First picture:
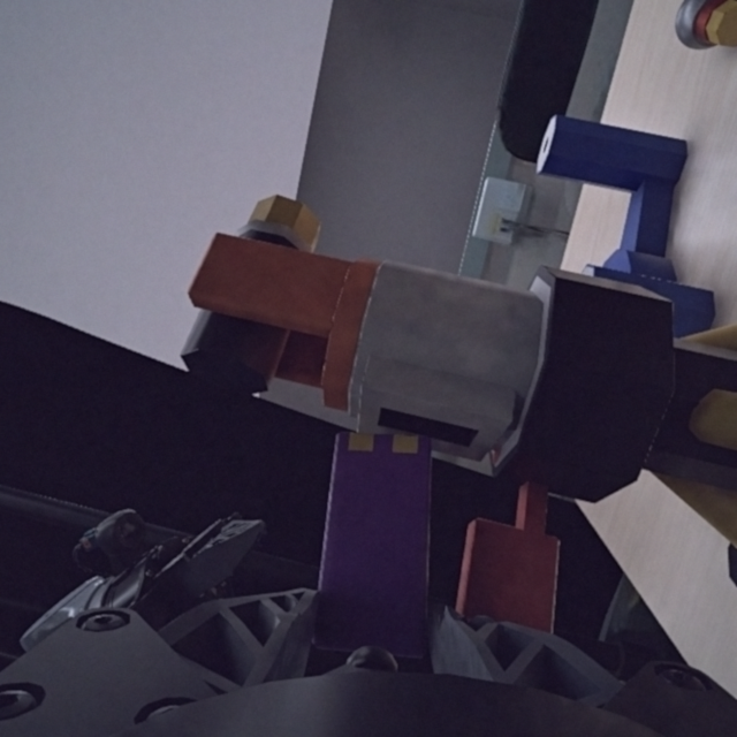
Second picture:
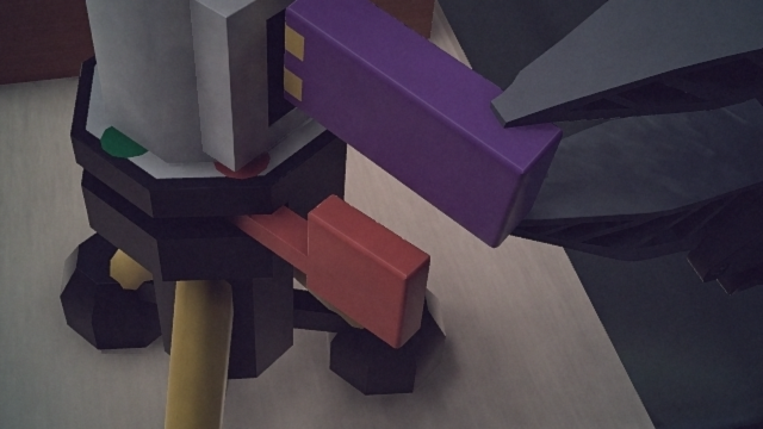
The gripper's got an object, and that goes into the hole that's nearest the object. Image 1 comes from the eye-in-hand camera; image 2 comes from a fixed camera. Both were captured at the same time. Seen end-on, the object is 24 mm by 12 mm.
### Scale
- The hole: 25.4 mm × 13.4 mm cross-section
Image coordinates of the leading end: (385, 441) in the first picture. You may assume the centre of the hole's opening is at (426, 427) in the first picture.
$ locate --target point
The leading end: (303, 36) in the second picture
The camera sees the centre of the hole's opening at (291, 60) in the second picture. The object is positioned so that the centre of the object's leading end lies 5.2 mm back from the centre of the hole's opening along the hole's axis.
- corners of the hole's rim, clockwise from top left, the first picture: (380, 406), (480, 430), (469, 447), (376, 425)
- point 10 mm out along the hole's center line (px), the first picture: (418, 464)
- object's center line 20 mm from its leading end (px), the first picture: (379, 518)
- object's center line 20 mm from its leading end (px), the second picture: (391, 97)
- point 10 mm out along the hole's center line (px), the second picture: (332, 83)
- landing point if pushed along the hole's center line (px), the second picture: (281, 24)
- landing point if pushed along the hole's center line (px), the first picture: (389, 422)

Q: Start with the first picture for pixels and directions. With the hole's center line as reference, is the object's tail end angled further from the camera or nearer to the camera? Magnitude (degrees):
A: 1 degree nearer

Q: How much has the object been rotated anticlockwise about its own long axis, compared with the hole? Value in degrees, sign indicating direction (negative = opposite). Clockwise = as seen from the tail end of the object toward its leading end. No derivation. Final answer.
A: 8

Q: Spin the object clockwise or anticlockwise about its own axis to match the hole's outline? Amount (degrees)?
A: 8 degrees clockwise

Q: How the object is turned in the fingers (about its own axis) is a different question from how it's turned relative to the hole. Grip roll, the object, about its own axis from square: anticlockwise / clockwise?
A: anticlockwise

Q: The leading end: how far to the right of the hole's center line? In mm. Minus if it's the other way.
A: -10

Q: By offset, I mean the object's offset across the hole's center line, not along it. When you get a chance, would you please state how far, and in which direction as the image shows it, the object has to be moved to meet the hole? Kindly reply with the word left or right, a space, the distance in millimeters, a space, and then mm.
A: right 10 mm

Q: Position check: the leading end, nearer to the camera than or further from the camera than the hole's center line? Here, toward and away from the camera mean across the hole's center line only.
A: further

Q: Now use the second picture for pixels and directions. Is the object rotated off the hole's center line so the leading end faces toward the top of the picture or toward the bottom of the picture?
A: up

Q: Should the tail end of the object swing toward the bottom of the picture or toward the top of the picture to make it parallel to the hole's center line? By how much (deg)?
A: 5 degrees up
